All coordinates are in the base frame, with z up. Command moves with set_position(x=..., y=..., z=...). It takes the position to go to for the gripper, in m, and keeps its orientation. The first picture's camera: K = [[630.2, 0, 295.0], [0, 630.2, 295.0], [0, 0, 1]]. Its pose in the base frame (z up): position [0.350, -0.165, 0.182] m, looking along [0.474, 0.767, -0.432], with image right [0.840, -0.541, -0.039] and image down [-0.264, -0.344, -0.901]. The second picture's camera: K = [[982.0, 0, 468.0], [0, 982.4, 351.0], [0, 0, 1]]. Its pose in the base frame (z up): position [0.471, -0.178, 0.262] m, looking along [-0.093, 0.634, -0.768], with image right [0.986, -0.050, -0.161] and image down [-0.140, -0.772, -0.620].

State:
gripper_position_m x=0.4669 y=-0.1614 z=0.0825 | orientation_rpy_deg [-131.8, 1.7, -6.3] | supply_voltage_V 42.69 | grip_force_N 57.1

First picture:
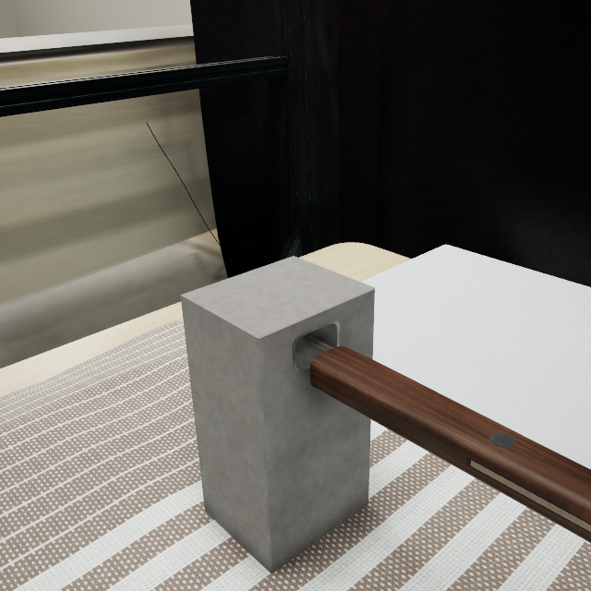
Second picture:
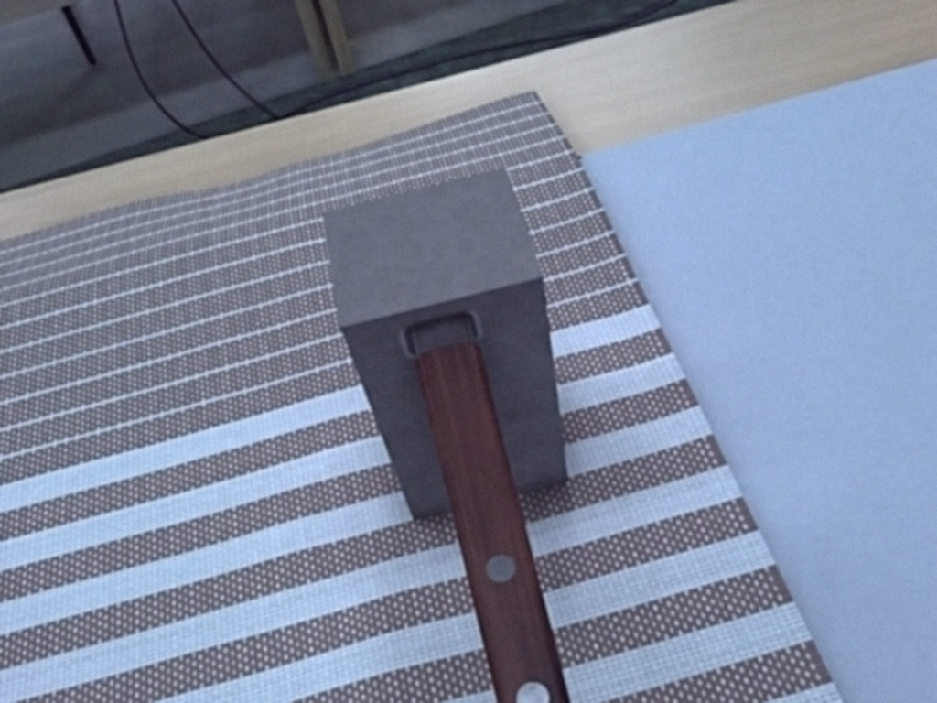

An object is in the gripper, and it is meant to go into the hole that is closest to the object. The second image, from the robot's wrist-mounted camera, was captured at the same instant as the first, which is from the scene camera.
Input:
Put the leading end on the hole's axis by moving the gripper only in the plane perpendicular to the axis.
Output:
set_position(x=0.4667, y=-0.1614, z=0.0876)
